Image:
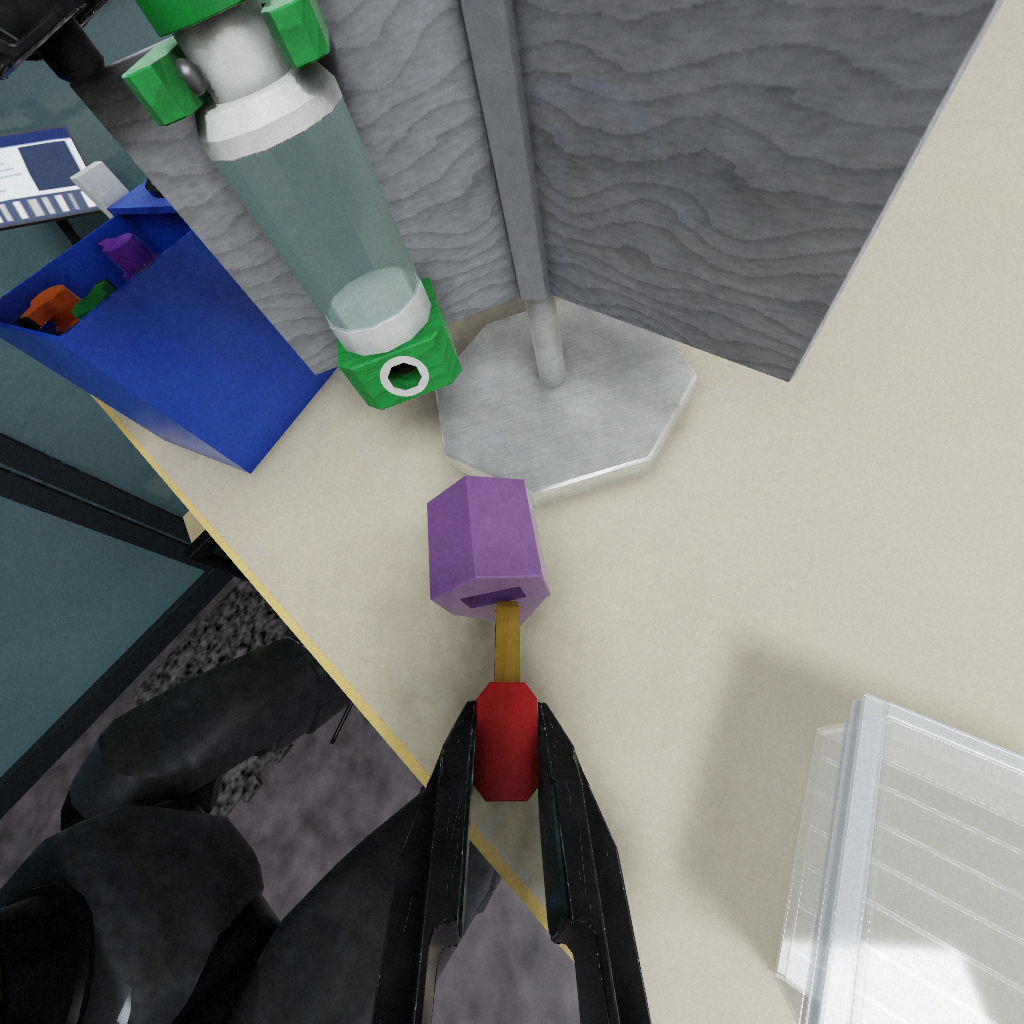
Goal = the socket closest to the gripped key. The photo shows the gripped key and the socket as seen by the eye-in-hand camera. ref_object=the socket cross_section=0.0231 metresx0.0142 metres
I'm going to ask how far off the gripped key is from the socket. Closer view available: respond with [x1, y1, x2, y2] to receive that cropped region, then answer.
[310, 500, 620, 810]
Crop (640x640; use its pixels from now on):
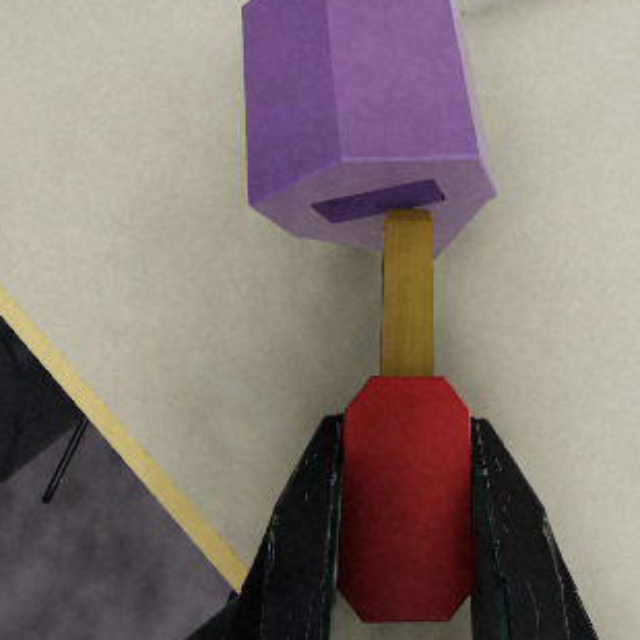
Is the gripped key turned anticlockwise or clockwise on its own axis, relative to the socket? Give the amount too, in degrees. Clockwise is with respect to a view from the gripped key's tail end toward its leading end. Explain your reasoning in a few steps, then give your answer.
Across its leading end, its midline runs from (385, 209) to (430, 210)
Matched to the socket, that would run from (385, 211) to (430, 208)
So it's rolled about 16° clockwise
Answer: clockwise, 16°
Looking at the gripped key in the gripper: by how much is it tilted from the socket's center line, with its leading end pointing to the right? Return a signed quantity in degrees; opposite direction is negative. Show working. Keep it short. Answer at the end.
Leading end at (408, 209)
50 mm back along its center line: (405, 532)
If it were straight, that would be at (452, 528)
The difference has a component of 47.3 px to the left
At about 6.58 px/mm, that's 47.3 / 6.58 = 7.2 mm
Its tail end leans asin(7.2 / 50) = 8° that way, so its leading end points to the right
Answer: 8
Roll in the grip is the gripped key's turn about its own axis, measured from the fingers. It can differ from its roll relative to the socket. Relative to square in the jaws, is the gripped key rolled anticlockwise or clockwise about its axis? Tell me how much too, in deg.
anticlockwise, 1°
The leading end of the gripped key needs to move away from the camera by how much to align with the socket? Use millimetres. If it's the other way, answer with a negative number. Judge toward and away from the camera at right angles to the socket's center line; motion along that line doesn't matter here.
0.1
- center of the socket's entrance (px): (380, 202)
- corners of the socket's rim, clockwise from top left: (307, 204), (432, 178), (447, 200), (332, 224)
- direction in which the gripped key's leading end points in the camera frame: [0.00, -0.87, 0.50]
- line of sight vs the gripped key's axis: 73°
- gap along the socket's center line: 2.2 mm
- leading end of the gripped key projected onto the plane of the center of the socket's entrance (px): (406, 198)
